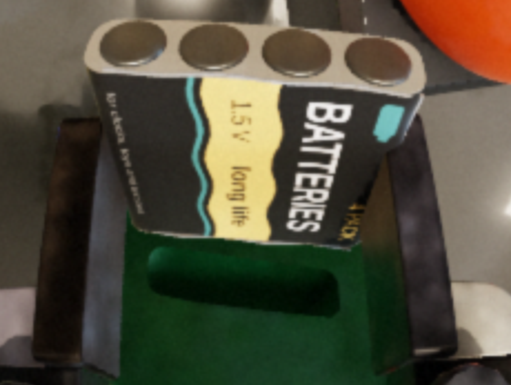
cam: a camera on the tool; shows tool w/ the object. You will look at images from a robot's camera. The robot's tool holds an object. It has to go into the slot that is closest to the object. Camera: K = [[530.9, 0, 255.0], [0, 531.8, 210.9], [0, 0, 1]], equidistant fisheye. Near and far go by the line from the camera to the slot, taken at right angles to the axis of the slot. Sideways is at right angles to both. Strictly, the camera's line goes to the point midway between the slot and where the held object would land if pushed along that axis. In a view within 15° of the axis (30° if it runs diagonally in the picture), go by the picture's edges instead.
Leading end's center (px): (247, 218)
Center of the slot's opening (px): (247, 282)
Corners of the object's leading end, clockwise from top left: (138, 185), (361, 203), (362, 253), (128, 234)
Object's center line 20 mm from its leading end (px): (250, 155)
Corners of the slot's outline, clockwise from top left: (150, 244), (337, 270), (341, 318), (145, 295)
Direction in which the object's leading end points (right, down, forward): [-0.04, 0.52, 0.85]

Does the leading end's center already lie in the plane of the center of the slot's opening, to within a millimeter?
No
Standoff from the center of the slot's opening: 25.5 mm
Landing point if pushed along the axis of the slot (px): (218, 279)

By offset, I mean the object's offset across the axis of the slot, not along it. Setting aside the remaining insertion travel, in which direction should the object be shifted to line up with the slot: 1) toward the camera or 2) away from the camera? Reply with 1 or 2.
2

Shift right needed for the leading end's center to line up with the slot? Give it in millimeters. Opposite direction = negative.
6.5

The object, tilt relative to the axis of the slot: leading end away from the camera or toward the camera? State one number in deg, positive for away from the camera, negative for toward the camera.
10

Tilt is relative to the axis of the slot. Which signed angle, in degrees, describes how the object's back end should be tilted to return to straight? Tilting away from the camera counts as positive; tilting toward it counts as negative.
+10°

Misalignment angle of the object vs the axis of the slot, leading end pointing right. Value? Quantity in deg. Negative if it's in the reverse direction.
11

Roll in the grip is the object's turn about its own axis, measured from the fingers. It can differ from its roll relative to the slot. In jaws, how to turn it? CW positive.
-5°

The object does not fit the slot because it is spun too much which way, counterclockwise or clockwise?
clockwise
